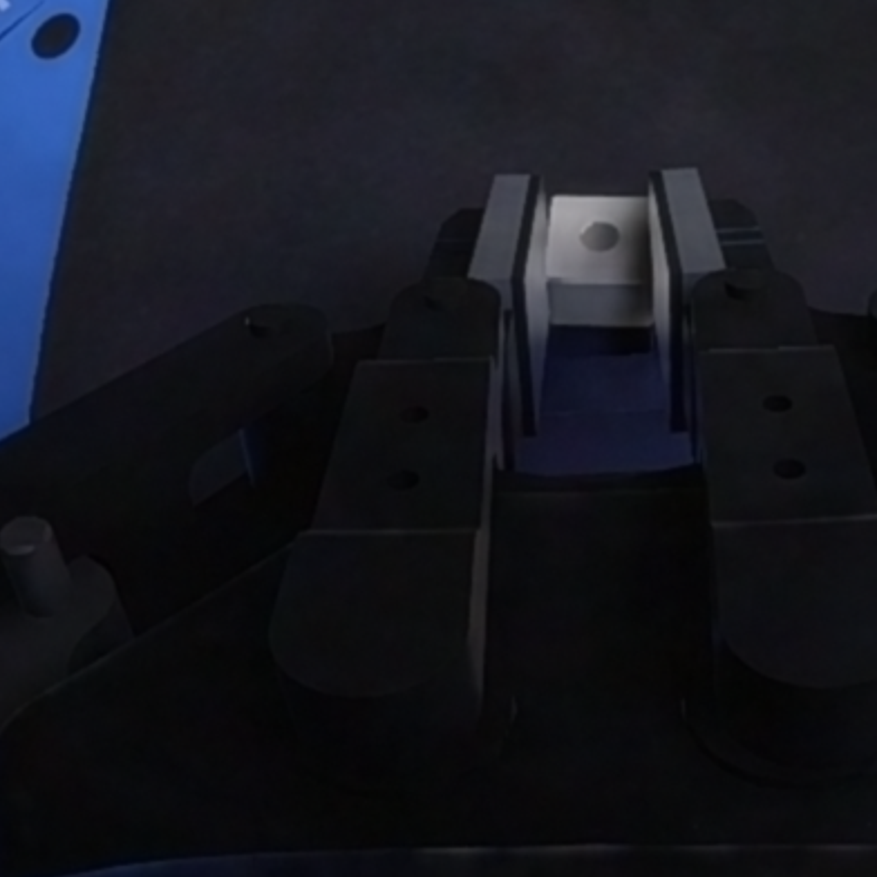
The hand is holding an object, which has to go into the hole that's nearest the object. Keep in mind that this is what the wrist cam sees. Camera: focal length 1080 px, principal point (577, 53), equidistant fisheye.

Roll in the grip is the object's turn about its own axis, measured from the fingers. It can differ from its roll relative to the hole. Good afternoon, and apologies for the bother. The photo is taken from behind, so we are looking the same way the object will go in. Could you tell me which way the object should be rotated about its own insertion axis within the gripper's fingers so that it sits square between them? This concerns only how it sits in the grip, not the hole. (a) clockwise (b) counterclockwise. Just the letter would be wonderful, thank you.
b
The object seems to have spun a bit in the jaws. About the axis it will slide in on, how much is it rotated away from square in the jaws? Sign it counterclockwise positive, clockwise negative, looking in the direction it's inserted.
-4.5°
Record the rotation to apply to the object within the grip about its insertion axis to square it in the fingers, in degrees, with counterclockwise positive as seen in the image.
+4.5°
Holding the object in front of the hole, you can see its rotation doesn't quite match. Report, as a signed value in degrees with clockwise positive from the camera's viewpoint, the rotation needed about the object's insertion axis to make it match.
-5.6 degrees
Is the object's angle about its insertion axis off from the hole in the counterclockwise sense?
No.
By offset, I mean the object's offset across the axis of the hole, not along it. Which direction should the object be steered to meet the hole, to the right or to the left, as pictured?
It should be steered to the left.
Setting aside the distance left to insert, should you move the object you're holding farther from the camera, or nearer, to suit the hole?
Nearer
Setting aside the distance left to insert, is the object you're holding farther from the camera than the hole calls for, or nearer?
Farther
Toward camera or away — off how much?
2.7 mm away from the camera.
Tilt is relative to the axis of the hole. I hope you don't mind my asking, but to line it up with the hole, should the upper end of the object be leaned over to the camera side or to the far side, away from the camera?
Camera side
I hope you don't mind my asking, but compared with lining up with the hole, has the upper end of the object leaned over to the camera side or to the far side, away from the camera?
Far side
